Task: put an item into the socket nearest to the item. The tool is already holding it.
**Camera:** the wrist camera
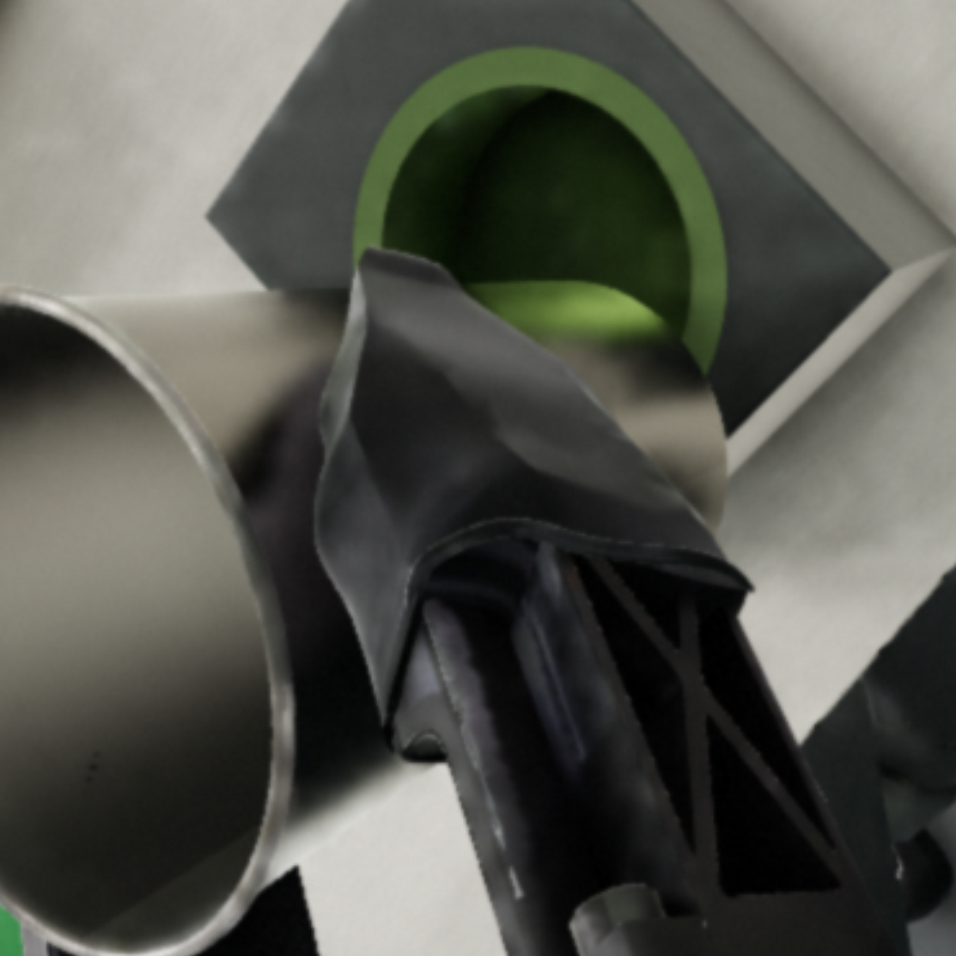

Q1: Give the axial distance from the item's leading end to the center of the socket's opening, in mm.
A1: 10
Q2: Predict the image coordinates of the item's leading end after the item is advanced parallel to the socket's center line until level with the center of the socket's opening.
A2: (619, 432)
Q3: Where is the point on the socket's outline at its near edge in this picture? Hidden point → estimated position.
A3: (680, 209)
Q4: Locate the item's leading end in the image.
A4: (585, 449)
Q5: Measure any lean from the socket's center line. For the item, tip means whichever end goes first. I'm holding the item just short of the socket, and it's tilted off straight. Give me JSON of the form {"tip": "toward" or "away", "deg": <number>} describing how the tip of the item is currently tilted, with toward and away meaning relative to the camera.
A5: {"tip": "toward", "deg": 6}
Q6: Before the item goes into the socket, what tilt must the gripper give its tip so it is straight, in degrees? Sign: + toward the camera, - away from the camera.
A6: -6°
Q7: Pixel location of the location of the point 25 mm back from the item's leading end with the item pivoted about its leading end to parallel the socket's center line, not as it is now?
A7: (482, 497)
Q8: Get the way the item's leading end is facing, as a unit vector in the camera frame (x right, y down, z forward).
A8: [0.56, -0.17, 0.81]
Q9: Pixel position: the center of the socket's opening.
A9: (528, 268)
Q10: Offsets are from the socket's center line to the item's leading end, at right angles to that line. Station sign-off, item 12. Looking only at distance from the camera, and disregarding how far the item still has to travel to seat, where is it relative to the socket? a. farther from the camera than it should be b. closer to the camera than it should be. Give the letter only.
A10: b
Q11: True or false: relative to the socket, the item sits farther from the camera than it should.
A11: False
